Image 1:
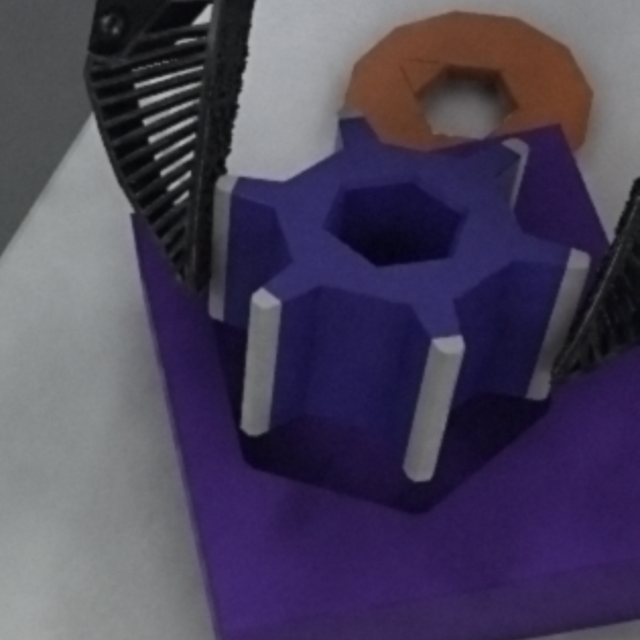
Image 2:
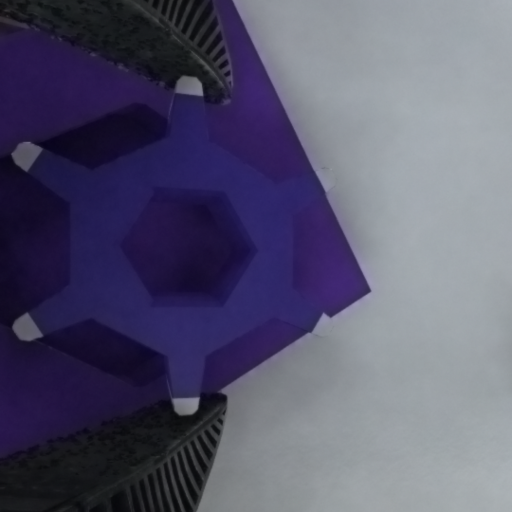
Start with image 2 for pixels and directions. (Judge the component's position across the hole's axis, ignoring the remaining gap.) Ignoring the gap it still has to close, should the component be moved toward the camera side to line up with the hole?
Yes

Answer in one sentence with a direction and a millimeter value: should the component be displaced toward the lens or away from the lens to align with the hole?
It should be displaced 5.6 mm toward the lens.

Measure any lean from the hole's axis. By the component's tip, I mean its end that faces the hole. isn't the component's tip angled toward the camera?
no

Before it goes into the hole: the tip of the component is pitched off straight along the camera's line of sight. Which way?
Away from the lens

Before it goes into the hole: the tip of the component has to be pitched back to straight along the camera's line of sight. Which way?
Toward the lens
